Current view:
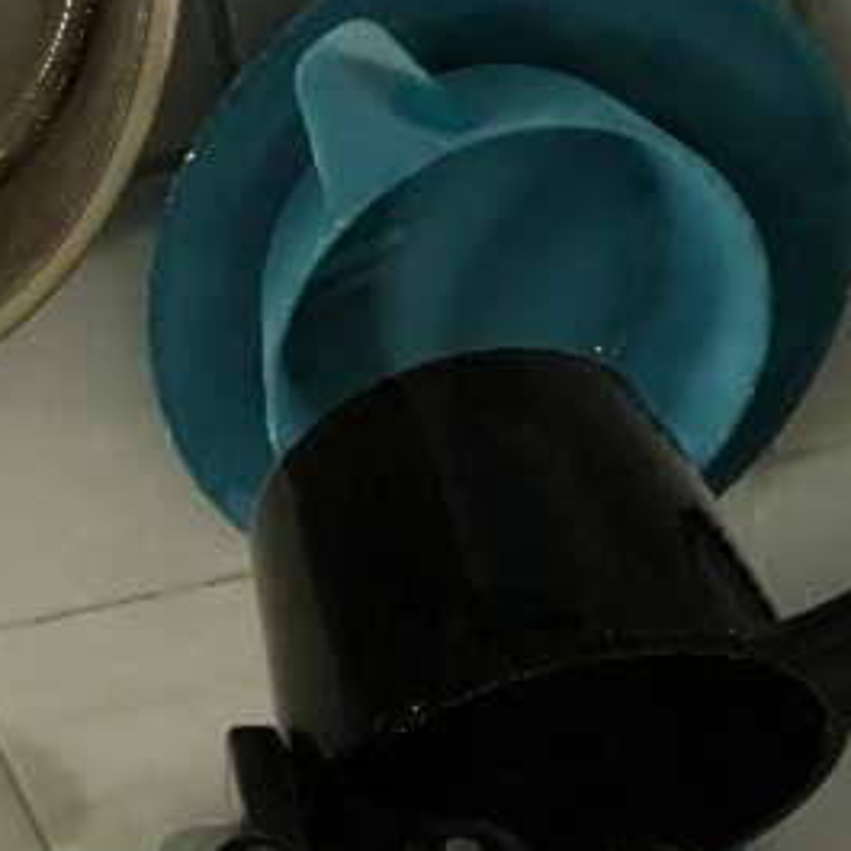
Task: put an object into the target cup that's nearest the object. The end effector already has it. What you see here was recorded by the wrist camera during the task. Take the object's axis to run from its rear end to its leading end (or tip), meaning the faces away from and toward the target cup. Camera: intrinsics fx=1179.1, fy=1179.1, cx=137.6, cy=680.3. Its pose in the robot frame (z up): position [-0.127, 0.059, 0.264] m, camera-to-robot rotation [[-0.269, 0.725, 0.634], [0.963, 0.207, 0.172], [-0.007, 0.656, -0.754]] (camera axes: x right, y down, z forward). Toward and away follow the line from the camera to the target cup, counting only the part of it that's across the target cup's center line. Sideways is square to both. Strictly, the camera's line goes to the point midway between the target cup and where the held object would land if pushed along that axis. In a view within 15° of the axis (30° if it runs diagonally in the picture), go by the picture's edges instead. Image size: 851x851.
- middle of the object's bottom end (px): (448, 504)
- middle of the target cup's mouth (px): (513, 380)
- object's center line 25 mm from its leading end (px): (488, 617)
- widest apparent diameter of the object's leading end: 420 px
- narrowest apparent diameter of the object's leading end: 265 px
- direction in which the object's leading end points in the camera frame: [-0.10, -0.80, 0.59]
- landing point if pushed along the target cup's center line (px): (413, 404)
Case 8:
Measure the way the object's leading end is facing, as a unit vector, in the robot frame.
[-0.18, -0.16, -0.97]
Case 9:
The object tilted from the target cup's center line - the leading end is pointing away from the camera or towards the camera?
towards
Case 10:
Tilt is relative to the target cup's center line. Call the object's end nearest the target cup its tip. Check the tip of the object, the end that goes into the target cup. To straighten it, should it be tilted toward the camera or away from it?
Away from it
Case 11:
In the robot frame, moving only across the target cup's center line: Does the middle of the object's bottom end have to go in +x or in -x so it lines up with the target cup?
-x
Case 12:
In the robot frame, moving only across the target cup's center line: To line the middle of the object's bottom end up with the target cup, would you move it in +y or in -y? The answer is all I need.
+y
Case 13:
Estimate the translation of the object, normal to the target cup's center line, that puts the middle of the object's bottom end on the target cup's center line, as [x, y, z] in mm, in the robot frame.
[-9.8, 16.2, 0.0]
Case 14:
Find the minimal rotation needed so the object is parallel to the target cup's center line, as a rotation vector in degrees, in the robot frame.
[9, -10, 0]
